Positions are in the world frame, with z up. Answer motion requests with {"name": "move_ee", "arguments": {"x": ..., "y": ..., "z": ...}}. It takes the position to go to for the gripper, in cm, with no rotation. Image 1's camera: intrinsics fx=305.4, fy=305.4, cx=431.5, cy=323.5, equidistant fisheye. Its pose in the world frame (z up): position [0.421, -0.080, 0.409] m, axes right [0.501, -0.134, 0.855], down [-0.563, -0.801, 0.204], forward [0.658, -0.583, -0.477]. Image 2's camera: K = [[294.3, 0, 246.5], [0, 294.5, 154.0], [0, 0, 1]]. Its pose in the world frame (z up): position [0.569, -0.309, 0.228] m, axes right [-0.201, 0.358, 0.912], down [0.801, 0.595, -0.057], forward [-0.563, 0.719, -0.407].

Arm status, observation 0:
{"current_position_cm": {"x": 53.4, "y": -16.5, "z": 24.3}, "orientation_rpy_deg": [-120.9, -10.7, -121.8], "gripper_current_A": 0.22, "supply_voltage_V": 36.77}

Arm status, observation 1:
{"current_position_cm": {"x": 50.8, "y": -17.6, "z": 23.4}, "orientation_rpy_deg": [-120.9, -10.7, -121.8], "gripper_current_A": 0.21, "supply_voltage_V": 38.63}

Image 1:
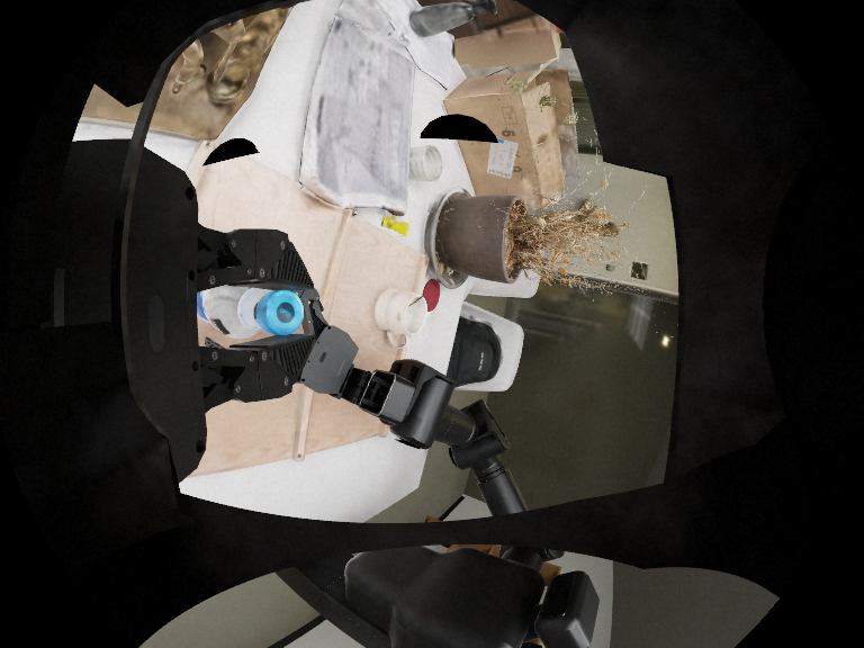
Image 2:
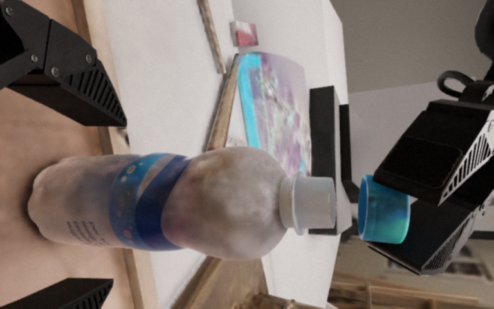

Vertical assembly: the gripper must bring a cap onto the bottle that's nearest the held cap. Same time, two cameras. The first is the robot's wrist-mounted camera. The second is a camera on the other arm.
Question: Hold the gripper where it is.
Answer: {"name": "move_ee", "arguments": {"x": 50.8, "y": -17.6, "z": 23.4}}
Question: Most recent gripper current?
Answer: 0.21 A
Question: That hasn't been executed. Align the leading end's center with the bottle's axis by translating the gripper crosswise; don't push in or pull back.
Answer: {"name": "move_ee", "arguments": {"x": 50.7, "y": -17.7, "z": 23.4}}
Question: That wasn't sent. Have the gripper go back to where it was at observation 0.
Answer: {"name": "move_ee", "arguments": {"x": 53.4, "y": -16.5, "z": 24.3}}
